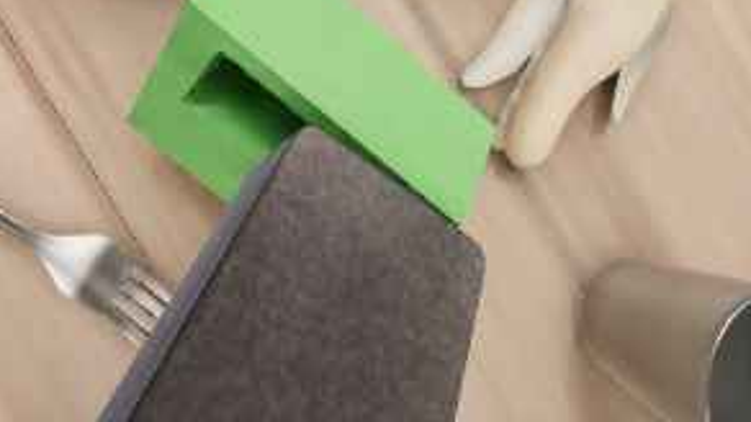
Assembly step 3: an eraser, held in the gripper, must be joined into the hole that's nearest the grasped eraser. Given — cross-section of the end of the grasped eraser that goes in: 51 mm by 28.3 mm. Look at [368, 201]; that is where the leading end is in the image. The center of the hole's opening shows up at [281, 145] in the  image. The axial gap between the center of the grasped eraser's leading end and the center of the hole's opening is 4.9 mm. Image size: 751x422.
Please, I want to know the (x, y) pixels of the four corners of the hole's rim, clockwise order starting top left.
[218, 48], [397, 196], [332, 225], [181, 102]
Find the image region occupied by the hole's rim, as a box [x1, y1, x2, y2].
[181, 48, 397, 225]
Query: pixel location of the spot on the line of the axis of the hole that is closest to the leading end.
[271, 160]
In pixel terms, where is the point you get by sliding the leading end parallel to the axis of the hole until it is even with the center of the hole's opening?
[377, 184]
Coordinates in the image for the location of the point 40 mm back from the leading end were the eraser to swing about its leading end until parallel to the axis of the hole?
[283, 371]
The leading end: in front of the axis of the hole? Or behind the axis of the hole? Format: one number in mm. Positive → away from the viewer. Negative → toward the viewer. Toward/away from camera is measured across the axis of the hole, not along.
-8.3
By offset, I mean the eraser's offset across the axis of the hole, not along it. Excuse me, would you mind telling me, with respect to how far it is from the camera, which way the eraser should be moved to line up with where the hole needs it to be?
Farther from the camera
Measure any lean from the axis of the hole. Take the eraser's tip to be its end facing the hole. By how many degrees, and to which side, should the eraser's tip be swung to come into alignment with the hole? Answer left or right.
4 degrees, right
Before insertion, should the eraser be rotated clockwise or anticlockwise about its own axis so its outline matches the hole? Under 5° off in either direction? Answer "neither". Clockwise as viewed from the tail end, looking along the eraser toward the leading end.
neither
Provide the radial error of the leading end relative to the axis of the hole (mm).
26.4 mm
